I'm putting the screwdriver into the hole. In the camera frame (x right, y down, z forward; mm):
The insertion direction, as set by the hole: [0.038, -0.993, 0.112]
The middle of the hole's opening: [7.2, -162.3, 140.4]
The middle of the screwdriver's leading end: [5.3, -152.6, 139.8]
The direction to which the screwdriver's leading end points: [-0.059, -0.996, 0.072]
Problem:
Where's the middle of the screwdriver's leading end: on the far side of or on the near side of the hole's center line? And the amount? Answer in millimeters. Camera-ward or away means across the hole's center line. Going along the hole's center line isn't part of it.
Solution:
Far side, 1 mm
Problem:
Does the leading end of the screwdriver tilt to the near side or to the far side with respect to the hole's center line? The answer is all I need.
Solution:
Near side
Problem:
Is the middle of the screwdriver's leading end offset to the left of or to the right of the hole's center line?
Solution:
Left
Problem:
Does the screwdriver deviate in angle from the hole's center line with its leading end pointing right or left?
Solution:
Left
